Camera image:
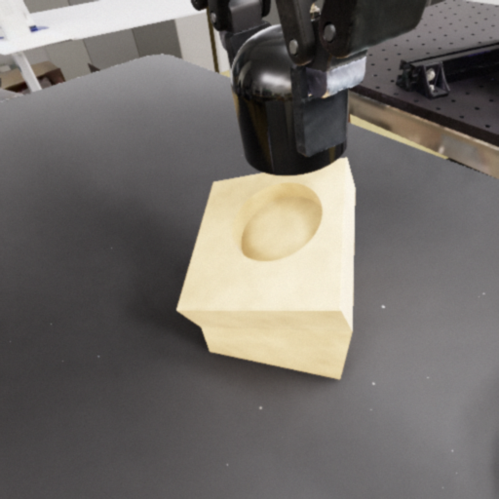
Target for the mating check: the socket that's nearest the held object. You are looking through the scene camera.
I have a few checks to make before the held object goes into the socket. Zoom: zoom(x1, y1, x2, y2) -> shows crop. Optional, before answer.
zoom(120, 0, 420, 300)
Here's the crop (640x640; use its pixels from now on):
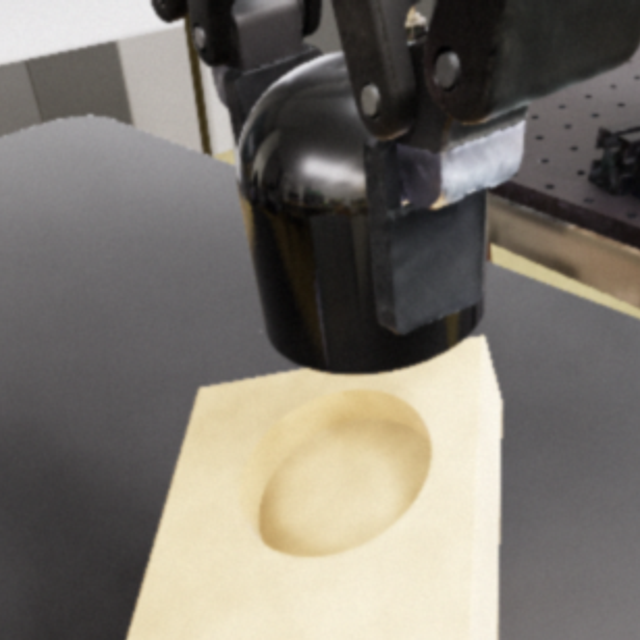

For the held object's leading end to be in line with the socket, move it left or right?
Left

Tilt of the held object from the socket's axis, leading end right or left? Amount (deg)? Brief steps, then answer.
Leading end at (373, 308)
30 mm back along its center line: (361, 183)
If it were straight, that would be at (329, 202)
The difference has a component of 37.4 px right
At about 4.9 px/mm, that's 37.4 / 4.9 = 7.6 mm
Its rear end leans asin(7.6 / 30) = 15° that way, so its leading end points left
So: 15° left

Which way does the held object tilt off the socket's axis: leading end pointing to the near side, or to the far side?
Near side

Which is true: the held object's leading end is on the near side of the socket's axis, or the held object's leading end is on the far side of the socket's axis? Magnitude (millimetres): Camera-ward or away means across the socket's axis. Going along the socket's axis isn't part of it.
12.4 mm to the far side

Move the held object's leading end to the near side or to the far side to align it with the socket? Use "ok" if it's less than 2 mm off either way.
Near side
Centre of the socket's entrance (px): (330, 468)
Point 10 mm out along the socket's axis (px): (317, 445)
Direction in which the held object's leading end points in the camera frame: [0.18, 0.65, 0.73]
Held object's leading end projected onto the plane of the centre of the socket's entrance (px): (407, 391)
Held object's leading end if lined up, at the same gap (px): (285, 393)
